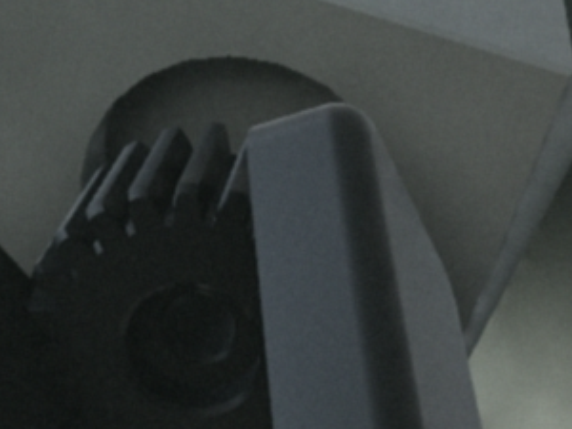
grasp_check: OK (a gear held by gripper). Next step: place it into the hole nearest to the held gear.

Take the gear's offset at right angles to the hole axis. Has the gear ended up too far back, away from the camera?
Yes

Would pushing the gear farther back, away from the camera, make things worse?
Yes

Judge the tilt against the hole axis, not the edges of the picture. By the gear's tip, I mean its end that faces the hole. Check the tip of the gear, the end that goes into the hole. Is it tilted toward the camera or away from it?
Away from it
